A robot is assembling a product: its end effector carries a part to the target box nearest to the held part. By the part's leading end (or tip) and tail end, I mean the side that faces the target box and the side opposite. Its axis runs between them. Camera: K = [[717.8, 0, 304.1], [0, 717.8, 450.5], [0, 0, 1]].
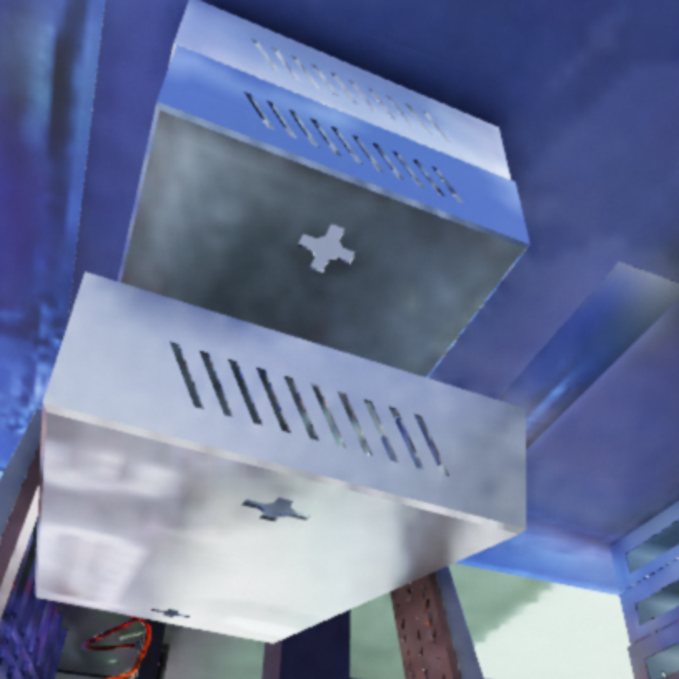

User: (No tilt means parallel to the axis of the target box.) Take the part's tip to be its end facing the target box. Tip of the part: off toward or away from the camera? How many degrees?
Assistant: Toward, 13°
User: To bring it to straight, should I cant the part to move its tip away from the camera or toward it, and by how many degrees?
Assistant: Tip away from the camera, 13°
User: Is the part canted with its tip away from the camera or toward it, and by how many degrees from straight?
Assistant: Tip toward the camera, 13°
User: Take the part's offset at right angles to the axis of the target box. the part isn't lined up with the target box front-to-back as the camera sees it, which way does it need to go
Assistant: forward, toward the camera
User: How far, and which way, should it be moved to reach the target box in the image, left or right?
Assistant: 4 mm right
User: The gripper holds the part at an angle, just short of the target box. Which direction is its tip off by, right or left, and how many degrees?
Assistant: Right, 3 degrees
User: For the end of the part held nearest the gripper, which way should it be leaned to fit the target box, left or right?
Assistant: right
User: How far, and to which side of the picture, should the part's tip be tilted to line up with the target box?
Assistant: 3° to the left
